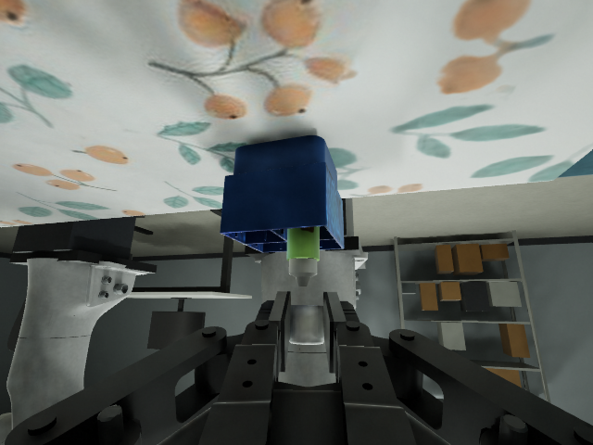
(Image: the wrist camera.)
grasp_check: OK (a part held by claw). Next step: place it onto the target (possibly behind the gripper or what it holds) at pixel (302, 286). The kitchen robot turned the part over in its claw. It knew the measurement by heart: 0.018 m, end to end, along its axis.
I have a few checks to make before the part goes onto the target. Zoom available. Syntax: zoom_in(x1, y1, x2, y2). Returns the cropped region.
zoom_in(260, 260, 360, 360)
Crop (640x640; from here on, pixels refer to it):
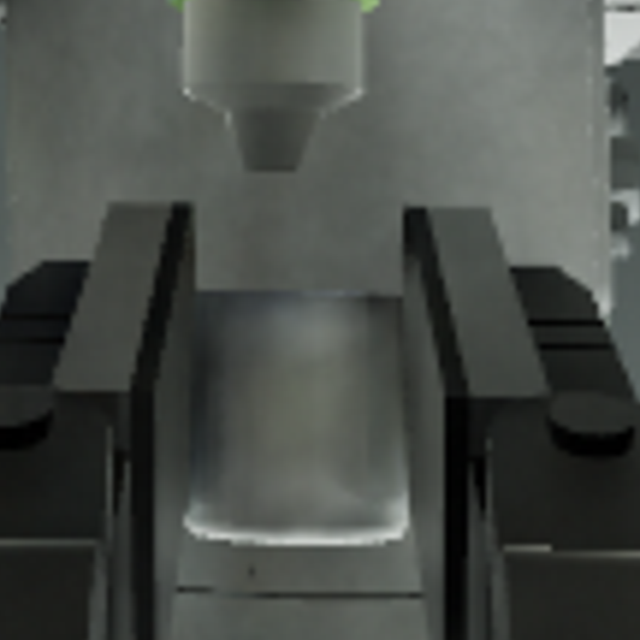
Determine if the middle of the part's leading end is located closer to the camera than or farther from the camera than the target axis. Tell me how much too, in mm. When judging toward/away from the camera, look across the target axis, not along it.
Can't tell exactly from this view: somewhere between 12 mm closer and 16 mm farther. A closer look or another angle would help.
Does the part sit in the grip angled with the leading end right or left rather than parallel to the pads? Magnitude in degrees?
0°
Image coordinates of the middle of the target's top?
(272, 170)
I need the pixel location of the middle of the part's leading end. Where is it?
(297, 295)
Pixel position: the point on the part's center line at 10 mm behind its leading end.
(296, 423)
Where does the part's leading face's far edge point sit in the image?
(296, 298)
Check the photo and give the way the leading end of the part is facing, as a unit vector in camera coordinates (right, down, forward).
[0.01, -0.95, 0.30]
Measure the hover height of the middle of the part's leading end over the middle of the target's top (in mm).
10
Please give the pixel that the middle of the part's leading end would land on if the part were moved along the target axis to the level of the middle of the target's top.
(297, 172)
